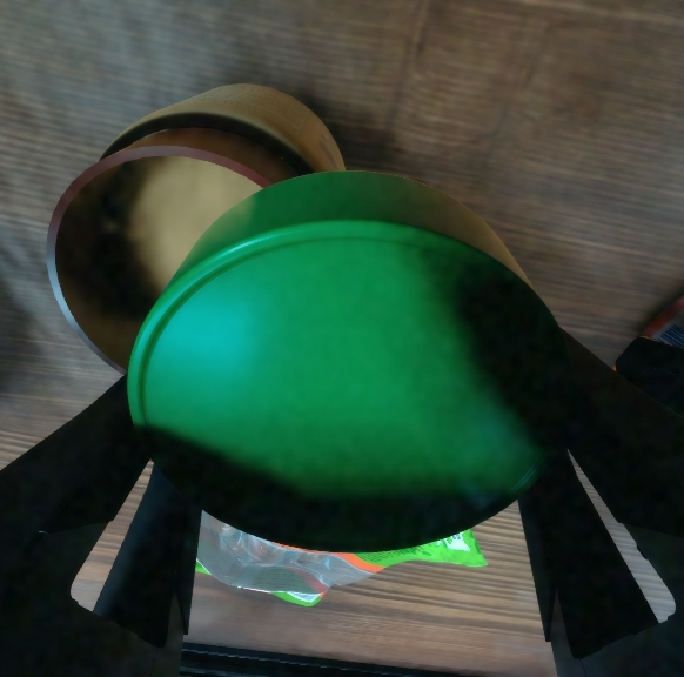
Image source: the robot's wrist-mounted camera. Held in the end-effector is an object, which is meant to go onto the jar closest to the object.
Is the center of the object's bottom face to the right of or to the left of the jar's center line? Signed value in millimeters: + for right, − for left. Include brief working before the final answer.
Leading end at x=345, y=351, jar at x=192, y=296
Gap along the axis ≈ 12.6 mm
Pushed straight on, it lands at x=344, y=317
Its miss has a component of 152.5 px right
Scale that way ≈ 4.79 px/mm
Offset = 152.5 / 4.79 = 31.8 mm
Final answer: 31.8

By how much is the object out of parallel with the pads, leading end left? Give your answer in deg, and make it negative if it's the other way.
0

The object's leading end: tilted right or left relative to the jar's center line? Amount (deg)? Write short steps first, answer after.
Leading end at x=345, y=351
20 mm back along its center line: x=345, y=428
If it were straight, that would be at x=346, y=428
The difference has a component of 1.8 px left
At about 6.45 px/mm, that's 1.8 / 6.45 = 0.3 mm
Its back end leans asin(0.3 / 20) = 1° that way, so its leading end points right
Final answer: right, 1°
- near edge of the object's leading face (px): x=413, y=180
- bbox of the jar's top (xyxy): [46, 144, 333, 402]
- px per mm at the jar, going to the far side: 4.1
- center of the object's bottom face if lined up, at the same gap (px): x=173, y=329
